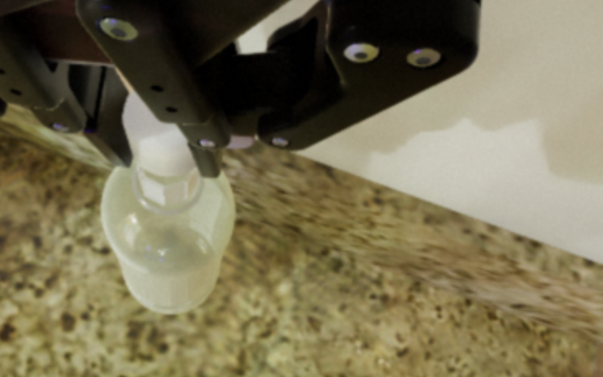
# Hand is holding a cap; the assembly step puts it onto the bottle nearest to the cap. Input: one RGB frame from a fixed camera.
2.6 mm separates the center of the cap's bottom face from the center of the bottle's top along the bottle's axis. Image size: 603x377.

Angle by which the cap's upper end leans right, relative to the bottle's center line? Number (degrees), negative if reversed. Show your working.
Lower end at (170, 142)
10 mm back along its center line: (166, 125)
If it were straight, that would be at (170, 128)
The difference has a component of 3.1 px left
At about 2.99 px/mm, that's 3.1 / 2.99 = 1.0 mm
Its upper end leans asin(1.0 / 10) = 6° that way, so its lower end points right
=> -6
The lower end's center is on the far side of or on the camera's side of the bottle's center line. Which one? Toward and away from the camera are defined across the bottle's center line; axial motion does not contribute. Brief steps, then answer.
Lower end at (170, 142), bottle at (167, 160)
Gap along the axis ≈ 2.6 mm
Pushed straight on, it lands at (170, 146)
Its miss has a component of 14.0 px away from the camera
Scale that way ≈ 2.49 px/mm
Offset = 14.0 / 2.49 = 5.6 mm
=> far side
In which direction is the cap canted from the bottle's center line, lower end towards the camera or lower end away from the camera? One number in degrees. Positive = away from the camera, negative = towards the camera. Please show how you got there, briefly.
Lower end at (170, 142)
10 mm back along its center line: (166, 125)
If it were straight, that would be at (170, 128)
The difference has a component of 2.3 px away from the camera
At about 2.6 px/mm, that's 2.3 / 2.6 = 0.9 mm
Its upper end leans asin(0.9 / 10) = 5° that way, so its lower end points towards the camera
=> -5
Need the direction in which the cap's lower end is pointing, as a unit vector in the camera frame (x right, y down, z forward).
[-0.02, 0.38, 0.93]
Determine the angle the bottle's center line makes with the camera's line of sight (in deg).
28°
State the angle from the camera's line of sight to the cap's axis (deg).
35°
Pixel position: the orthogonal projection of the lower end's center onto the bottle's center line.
(167, 157)
